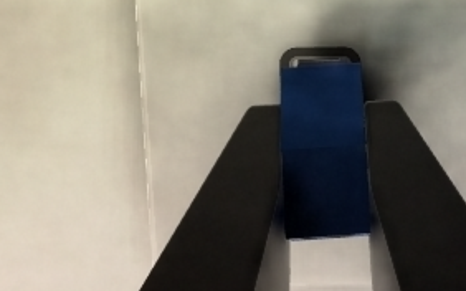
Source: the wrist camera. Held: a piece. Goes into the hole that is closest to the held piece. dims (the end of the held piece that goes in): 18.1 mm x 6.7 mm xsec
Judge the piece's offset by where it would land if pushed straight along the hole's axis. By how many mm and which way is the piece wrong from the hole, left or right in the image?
0.7 mm right
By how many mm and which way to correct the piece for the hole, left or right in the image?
0.7 mm left
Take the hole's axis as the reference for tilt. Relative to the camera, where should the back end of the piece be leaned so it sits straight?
Away from the camera
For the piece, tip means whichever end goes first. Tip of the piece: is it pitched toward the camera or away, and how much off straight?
Away, 11°
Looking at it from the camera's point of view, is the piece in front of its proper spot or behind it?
front
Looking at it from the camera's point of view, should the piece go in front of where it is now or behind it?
behind
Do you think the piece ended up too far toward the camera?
Yes
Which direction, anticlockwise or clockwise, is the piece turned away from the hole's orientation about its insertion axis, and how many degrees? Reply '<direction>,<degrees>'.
anticlockwise,3
